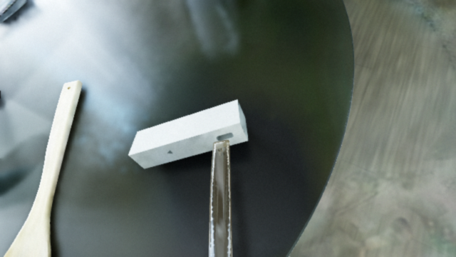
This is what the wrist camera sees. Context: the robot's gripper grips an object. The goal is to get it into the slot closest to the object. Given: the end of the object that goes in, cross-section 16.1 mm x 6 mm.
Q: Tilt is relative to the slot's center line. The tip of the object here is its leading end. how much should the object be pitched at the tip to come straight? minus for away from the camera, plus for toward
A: +6°

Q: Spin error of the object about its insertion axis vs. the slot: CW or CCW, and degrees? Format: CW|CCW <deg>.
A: CW 8

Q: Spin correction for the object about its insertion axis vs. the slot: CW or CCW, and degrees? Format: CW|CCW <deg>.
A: CCW 8

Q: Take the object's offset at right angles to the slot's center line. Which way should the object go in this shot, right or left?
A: It should go right.

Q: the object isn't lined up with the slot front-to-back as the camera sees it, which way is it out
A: back, away from the camera

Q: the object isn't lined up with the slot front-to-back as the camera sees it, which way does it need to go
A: forward, toward the camera

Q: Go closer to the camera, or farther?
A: Closer.
